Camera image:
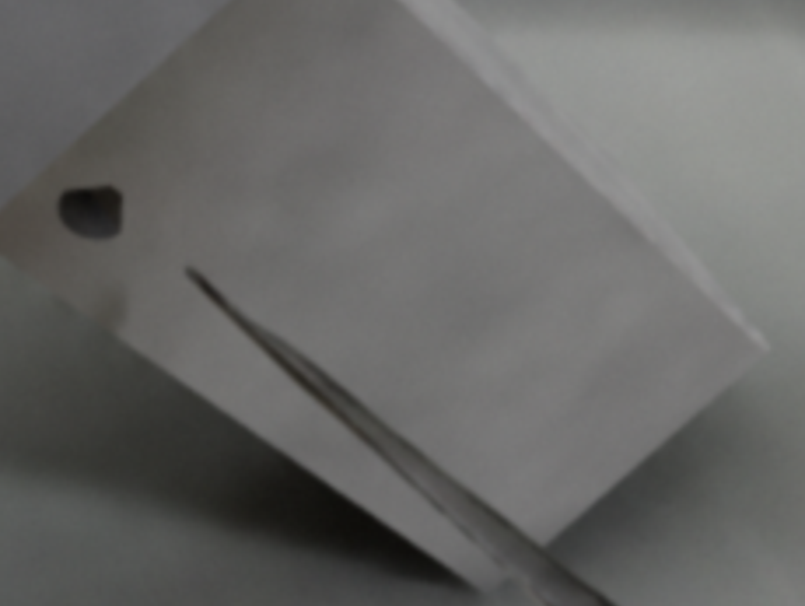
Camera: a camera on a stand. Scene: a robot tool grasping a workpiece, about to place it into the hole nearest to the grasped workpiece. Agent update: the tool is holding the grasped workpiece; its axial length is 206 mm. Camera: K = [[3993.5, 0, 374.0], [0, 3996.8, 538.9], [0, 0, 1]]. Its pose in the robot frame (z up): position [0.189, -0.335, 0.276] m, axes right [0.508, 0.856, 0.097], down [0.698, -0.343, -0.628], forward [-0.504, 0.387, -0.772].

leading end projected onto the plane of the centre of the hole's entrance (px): [135, 195]
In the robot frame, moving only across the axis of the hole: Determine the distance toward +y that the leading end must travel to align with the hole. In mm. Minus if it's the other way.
-3.3
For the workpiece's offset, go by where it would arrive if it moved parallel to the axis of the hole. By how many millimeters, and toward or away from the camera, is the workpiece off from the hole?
1.4 mm away from the camera.
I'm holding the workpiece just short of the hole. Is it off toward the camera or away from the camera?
It's off away from the camera.
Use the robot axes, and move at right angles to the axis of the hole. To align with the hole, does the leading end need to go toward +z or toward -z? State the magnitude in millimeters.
0.1 mm -z
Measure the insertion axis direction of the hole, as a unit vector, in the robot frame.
[-1.00, 0.00, 0.00]
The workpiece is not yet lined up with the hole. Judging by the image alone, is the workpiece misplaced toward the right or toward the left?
Toward the right
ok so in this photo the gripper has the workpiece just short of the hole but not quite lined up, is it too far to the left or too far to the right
too far to the right
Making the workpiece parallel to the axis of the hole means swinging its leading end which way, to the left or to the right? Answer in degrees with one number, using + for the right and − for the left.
8
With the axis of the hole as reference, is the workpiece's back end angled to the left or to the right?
right
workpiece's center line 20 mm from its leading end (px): [341, 406]
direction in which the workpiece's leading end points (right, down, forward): [-0.53, -0.48, 0.70]
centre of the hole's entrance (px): [94, 210]
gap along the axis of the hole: 8.7 mm
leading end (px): [194, 276]
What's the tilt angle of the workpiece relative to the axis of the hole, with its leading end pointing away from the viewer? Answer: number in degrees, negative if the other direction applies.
15
